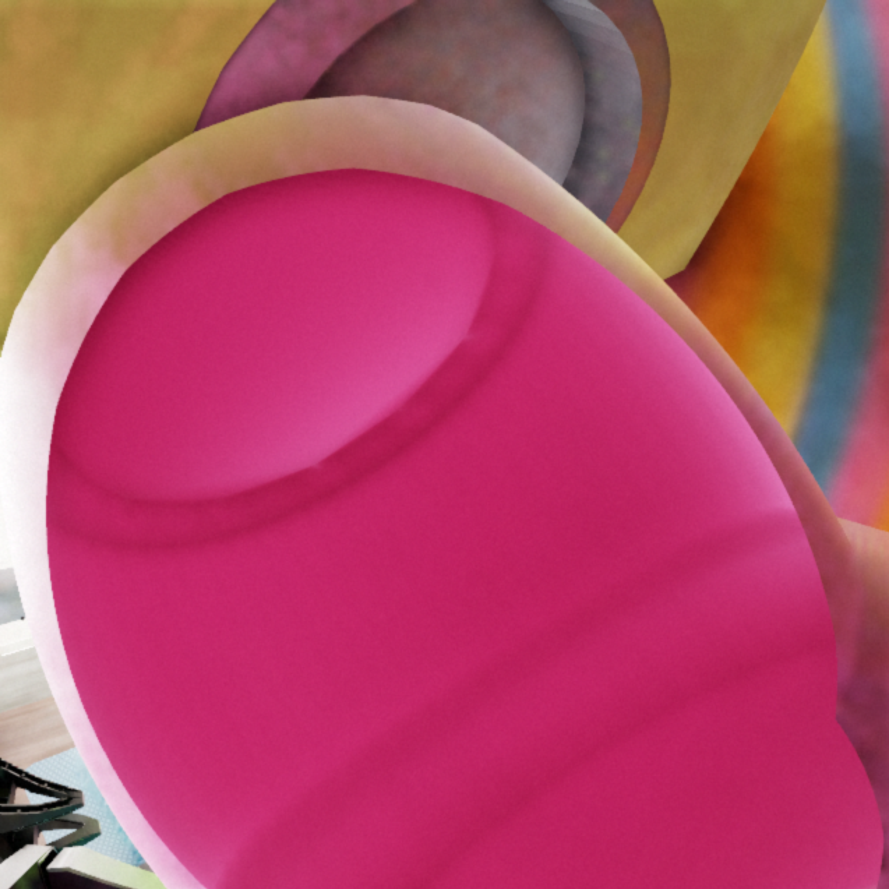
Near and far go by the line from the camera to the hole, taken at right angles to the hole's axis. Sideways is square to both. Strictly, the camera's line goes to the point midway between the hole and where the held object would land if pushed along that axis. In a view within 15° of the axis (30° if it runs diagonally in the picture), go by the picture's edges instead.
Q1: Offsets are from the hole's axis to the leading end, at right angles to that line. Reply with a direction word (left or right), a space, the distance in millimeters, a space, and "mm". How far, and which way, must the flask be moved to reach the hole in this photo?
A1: right 29 mm

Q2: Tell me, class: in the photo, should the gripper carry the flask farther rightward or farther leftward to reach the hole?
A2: It should carry it farther rightward.

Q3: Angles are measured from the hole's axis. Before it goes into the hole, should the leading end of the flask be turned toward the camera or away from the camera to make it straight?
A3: away

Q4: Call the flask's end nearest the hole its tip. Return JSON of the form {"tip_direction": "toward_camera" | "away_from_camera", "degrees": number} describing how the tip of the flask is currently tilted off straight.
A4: {"tip_direction": "toward_camera", "degrees": 2}

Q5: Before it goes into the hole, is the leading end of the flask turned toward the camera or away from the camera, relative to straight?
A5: toward

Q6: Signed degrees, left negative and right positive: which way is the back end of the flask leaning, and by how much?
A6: -3°
